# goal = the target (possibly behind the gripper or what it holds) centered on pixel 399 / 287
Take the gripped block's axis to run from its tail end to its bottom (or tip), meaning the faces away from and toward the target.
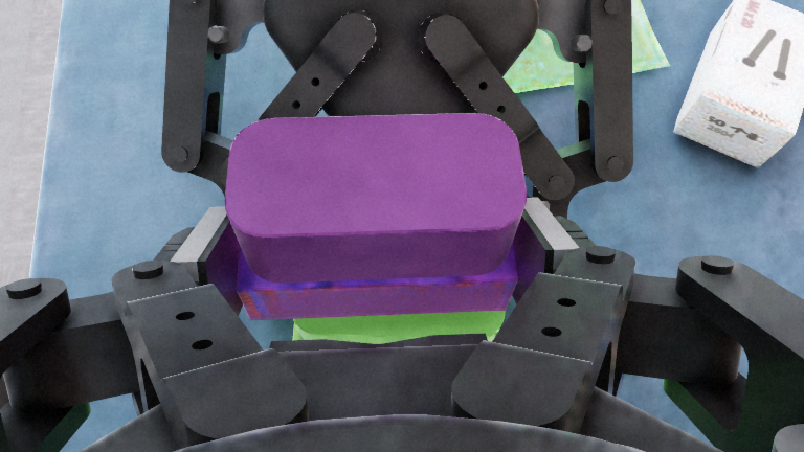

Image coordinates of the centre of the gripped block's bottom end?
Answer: (377,259)
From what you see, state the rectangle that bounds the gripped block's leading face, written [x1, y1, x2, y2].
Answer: [249, 202, 507, 321]
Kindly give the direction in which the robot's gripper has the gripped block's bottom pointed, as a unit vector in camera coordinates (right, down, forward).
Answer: [-0.02, 0.48, 0.88]
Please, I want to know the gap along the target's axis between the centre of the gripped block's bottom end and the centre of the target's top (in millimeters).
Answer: 18.2 mm
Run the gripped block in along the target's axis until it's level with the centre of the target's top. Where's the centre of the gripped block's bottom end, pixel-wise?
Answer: (378,280)
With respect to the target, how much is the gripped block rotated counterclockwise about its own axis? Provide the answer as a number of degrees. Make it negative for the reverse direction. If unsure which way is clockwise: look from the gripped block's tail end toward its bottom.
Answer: 4
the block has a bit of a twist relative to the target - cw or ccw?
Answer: ccw
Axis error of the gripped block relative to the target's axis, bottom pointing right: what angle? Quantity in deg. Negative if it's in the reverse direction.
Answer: 0
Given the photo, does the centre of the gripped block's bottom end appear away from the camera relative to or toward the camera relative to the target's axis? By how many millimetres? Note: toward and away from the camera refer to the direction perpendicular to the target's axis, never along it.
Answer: Away, 2.0 mm
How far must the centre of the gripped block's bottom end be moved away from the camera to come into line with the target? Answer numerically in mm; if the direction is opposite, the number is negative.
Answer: -2.0
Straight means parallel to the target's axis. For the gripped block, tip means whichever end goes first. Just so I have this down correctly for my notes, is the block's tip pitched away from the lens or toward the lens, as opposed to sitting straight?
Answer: Toward
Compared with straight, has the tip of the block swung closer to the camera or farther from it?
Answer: closer
